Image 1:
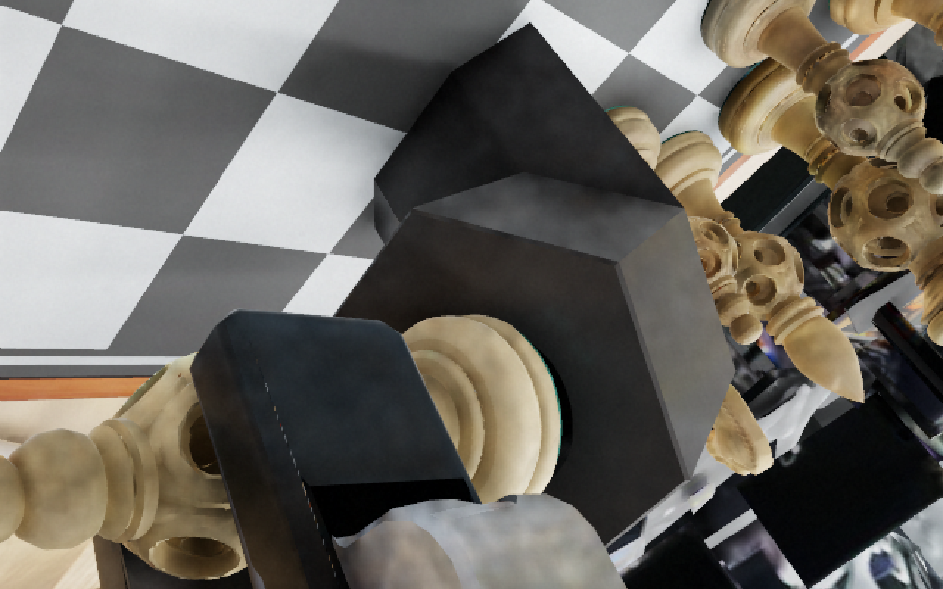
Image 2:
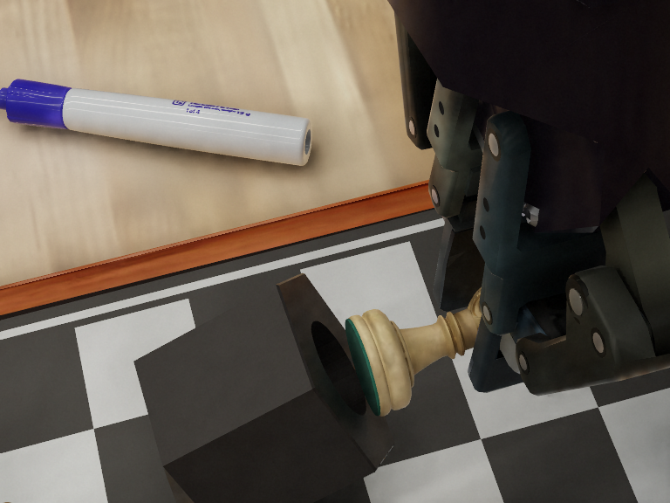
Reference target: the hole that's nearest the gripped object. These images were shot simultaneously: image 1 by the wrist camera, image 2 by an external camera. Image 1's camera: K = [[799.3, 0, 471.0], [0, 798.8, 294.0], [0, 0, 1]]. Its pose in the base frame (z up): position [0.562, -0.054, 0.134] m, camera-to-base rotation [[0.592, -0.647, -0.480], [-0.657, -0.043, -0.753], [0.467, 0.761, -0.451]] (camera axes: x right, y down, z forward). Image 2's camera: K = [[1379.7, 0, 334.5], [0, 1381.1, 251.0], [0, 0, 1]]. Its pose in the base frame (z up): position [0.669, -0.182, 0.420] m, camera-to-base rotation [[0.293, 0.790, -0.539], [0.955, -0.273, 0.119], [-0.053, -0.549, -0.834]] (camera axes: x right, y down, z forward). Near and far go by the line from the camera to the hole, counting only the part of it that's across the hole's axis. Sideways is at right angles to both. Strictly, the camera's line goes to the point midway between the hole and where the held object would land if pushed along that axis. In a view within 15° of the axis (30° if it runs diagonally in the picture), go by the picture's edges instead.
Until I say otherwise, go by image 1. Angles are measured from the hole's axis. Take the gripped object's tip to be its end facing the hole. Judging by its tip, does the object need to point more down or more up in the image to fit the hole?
up

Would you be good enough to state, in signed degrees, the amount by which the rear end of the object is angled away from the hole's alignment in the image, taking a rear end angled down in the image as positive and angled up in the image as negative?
-21°

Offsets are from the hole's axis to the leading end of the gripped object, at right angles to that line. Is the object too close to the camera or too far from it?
Too close

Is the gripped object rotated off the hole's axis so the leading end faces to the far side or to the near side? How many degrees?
Near side, 3°
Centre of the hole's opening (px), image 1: [480, 408]
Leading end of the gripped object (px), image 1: [485, 412]
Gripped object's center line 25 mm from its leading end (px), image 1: [346, 436]
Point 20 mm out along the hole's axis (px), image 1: [415, 467]
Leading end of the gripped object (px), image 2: [360, 368]
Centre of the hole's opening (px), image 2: [339, 367]
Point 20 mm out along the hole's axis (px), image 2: [403, 333]
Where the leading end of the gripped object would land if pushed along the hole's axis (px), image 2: [341, 378]
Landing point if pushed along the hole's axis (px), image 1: [501, 398]
